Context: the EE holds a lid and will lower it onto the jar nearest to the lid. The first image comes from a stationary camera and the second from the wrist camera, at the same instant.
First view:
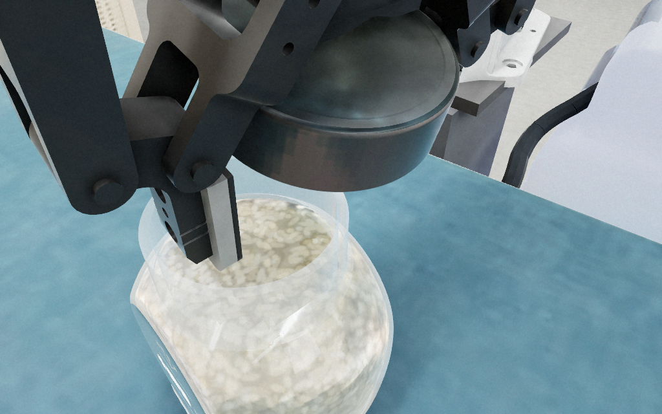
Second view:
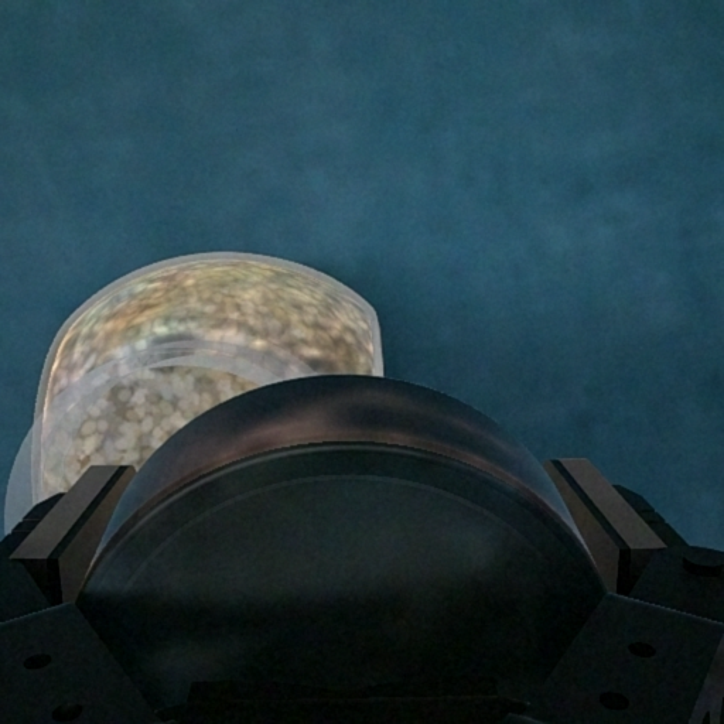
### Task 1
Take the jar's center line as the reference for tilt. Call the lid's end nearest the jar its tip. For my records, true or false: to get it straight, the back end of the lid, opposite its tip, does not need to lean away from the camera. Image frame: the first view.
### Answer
False
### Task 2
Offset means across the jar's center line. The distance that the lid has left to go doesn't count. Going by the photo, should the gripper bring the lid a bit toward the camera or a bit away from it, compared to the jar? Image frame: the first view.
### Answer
A bit toward the camera, 13 mm.
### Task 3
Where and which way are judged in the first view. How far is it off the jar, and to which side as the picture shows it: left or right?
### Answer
24 mm to the right
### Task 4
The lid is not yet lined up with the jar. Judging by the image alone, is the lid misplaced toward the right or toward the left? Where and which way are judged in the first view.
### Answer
Toward the right
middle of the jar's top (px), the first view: (245, 213)
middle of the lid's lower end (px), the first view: (321, 100)
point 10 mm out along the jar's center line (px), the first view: (241, 187)
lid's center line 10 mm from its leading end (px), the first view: (327, 71)
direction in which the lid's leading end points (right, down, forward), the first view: [-0.18, 0.60, 0.78]
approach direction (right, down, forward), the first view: [-0.01, 0.73, 0.68]
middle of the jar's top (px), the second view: (183, 524)
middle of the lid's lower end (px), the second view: (341, 595)
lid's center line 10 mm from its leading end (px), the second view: (343, 641)
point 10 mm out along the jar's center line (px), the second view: (171, 542)
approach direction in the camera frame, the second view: [-0.02, -0.09, 1.00]
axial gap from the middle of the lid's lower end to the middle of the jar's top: 28 mm
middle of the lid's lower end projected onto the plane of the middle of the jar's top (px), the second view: (342, 535)
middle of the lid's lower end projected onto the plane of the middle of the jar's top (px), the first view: (322, 179)
